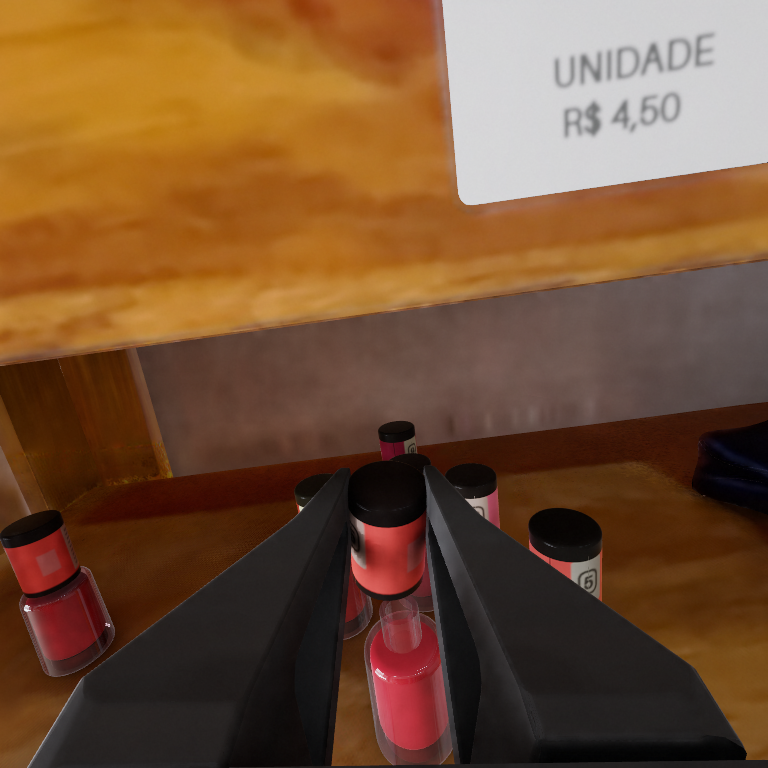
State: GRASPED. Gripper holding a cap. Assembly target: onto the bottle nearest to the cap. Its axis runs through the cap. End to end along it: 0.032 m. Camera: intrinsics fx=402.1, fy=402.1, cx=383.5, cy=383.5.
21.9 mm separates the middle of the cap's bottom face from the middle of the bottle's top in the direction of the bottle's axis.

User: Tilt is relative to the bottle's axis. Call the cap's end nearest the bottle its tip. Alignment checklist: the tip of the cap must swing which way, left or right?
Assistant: right
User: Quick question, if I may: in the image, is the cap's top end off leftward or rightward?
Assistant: It is off 6° rightward.
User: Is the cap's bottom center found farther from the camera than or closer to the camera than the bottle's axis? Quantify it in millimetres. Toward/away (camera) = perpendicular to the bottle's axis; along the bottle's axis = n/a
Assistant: closer, 7 mm
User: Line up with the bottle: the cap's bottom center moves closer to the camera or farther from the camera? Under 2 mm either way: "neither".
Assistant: farther
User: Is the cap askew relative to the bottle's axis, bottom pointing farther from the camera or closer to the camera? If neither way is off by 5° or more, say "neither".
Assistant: farther
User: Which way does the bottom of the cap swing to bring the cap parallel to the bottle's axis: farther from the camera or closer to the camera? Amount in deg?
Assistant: closer, 10°
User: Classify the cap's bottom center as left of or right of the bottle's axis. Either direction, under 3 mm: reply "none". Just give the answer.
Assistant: none
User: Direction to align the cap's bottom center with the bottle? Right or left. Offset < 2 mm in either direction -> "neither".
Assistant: neither
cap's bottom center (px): [388, 568]
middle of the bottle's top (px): [398, 608]
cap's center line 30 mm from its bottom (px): [387, 487]
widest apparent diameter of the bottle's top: 40 px
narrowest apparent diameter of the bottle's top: 31 px
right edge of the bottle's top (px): [418, 604]
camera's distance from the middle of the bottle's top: 15.3 cm
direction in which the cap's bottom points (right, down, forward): [0.01, 0.91, 0.41]
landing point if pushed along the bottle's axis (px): [397, 627]
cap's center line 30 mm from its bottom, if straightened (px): [374, 478]
